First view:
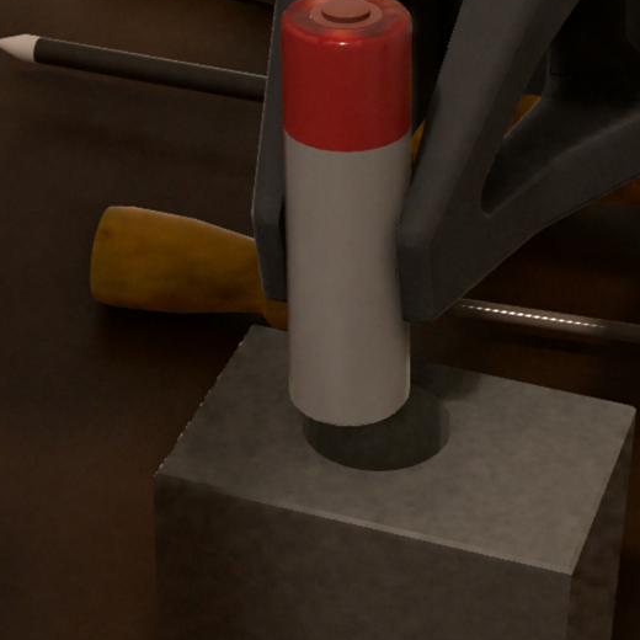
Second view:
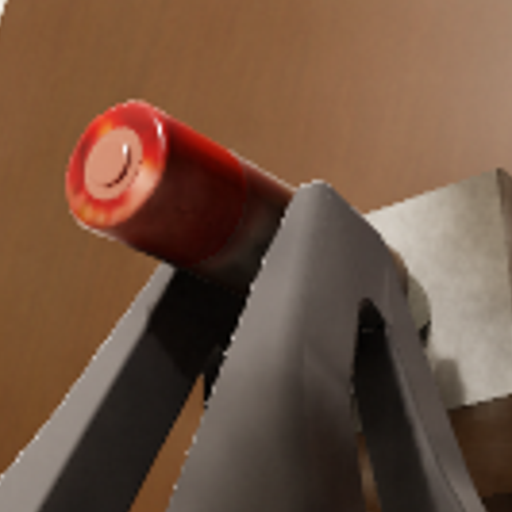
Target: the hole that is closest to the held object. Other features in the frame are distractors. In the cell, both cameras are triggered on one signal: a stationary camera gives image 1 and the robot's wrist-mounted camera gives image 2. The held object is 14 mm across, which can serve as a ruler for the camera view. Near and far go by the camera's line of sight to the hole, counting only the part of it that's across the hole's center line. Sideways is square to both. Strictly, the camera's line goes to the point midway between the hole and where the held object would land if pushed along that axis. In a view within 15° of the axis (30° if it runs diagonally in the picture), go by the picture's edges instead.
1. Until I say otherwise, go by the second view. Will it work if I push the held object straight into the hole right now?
No. Tilt the held object's tail end 4° further from the camera, pivoting on its leading end. Shift the held object 4 mm toward the bottom of the picture. Then guide it straight in.
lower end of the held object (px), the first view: (349, 395)
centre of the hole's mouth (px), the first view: (376, 423)
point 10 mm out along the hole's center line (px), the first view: (379, 356)
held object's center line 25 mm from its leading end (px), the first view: (347, 210)
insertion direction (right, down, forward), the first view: [-0.05, 0.83, 0.55]
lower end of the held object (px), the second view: (364, 291)
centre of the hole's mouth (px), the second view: (373, 329)
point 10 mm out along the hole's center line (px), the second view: (330, 307)
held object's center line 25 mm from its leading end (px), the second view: (253, 235)
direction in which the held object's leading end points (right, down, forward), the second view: [0.54, 0.27, 0.80]
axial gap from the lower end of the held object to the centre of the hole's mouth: 6 mm
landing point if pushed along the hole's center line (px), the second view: (388, 304)
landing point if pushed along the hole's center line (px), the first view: (348, 432)

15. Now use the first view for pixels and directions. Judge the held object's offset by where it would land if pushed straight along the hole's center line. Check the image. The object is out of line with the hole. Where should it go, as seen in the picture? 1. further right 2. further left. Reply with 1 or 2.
1

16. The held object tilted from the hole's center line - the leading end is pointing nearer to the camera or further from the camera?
nearer

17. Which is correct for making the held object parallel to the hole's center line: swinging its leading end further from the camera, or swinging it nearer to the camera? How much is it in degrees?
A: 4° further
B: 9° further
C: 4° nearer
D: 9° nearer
A
